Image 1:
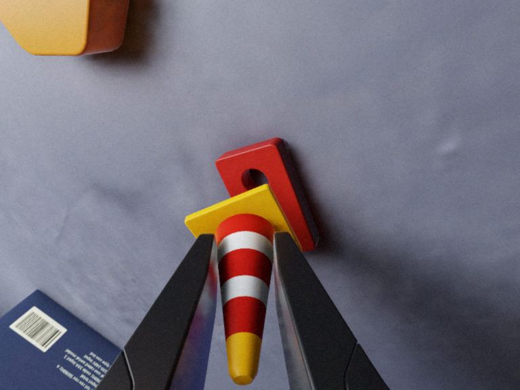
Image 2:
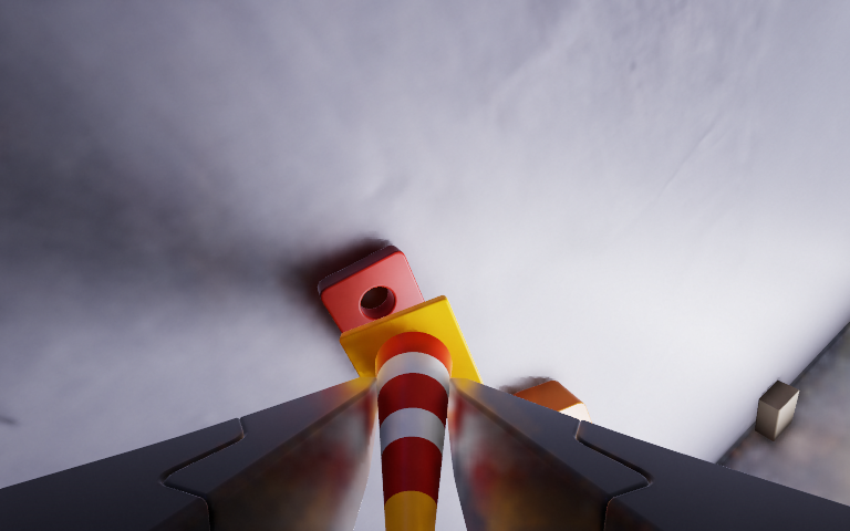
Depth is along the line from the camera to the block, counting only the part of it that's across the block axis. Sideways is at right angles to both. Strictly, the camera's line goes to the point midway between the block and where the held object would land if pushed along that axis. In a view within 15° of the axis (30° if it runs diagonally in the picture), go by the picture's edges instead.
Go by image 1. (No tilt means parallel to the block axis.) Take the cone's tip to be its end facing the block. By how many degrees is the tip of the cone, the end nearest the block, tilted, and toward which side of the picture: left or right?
20° to the left
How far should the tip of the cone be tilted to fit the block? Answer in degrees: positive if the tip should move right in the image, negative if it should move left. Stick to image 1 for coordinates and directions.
+20°
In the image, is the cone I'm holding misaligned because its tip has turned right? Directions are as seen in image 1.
No
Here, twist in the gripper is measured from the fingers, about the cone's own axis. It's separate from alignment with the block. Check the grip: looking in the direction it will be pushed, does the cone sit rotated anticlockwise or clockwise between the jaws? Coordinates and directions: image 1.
It sits rotated anticlockwise between the jaws.
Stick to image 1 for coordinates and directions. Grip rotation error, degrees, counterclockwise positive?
+24°
